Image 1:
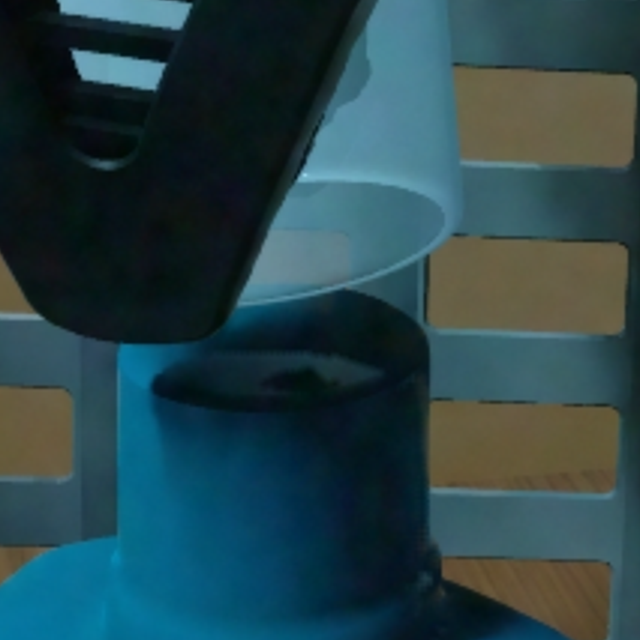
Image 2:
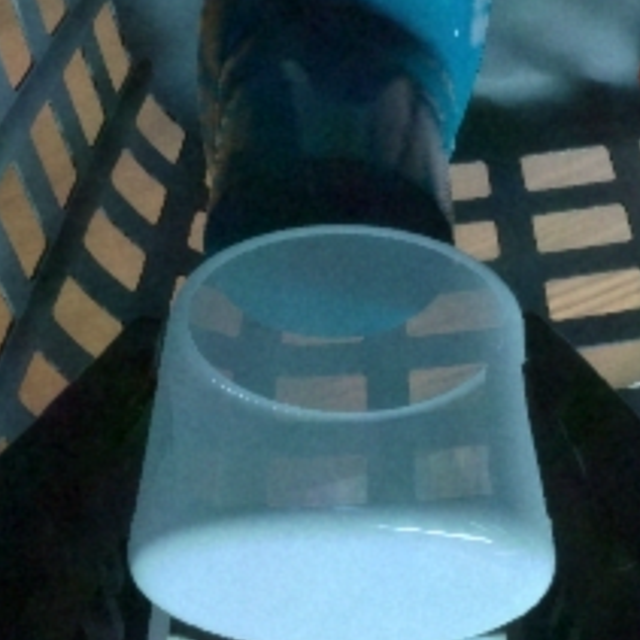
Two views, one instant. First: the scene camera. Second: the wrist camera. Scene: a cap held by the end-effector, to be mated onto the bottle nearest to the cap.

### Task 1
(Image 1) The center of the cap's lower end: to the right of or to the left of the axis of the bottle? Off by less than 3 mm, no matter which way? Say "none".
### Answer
none
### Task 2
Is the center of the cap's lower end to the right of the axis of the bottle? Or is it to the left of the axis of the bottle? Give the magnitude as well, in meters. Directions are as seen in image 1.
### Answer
0.0009 m left
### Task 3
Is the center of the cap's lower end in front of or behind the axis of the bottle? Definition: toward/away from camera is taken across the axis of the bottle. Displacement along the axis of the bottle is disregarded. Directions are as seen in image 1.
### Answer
In front
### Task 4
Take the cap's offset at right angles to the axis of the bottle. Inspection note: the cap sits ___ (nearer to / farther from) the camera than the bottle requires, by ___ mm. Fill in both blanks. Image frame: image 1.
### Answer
Nearer to, 1.7 mm
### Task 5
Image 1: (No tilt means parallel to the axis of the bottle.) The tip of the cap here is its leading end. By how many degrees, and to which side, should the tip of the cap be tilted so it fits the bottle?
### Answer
6° to the left
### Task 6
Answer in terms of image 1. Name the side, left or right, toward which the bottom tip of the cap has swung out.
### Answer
right
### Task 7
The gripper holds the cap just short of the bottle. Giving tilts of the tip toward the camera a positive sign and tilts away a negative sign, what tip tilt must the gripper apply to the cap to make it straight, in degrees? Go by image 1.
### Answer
-2°
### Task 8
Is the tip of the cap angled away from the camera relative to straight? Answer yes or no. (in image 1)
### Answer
no
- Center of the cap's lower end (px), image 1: (264, 237)
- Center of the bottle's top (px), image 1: (275, 334)
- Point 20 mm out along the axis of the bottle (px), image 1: (275, 109)
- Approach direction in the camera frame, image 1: [-0.06, 0.96, 0.27]
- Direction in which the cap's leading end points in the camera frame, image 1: [0.06, 0.97, 0.25]
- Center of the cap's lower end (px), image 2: (345, 334)
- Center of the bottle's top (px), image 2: (328, 263)
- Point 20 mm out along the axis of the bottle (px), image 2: (321, 419)
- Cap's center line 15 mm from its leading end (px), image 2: (342, 474)
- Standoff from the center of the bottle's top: 0.0095 m
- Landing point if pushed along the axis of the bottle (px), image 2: (347, 265)
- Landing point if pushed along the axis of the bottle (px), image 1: (265, 342)
